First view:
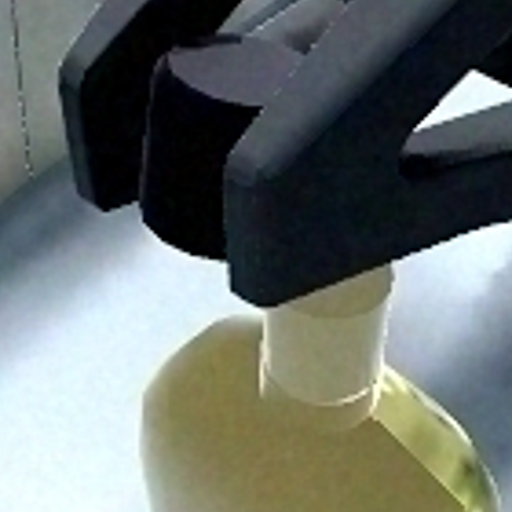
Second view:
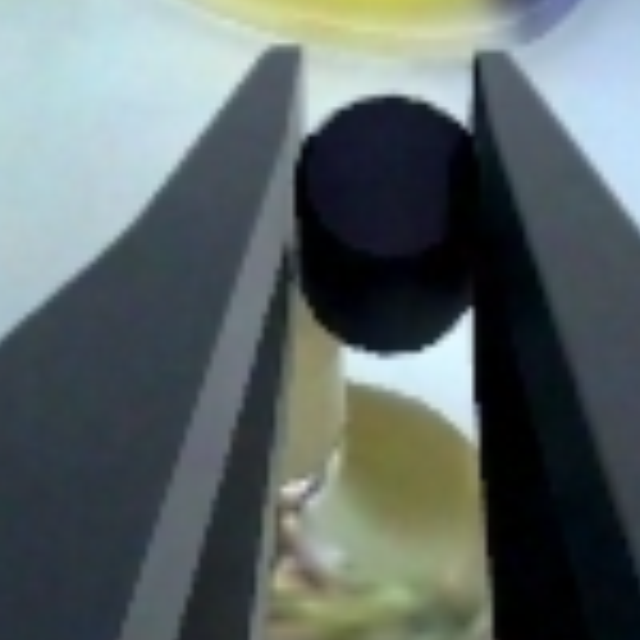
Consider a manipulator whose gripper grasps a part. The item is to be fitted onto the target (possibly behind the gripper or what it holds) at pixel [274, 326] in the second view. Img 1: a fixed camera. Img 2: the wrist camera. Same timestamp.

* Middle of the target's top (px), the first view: (329, 270)
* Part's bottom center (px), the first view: (223, 215)
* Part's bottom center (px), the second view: (388, 263)
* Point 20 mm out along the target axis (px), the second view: (268, 151)
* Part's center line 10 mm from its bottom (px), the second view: (390, 199)
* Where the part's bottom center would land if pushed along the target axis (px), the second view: (387, 291)
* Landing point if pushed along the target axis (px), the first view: (223, 244)
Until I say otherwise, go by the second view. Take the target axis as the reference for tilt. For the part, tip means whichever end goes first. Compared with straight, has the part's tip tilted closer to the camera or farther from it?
Farther from the camera.
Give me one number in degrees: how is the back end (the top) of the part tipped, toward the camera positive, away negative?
+11°
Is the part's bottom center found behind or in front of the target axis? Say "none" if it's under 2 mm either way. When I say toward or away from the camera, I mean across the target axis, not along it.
Behind
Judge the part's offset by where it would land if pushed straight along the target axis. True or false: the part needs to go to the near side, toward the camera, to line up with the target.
True
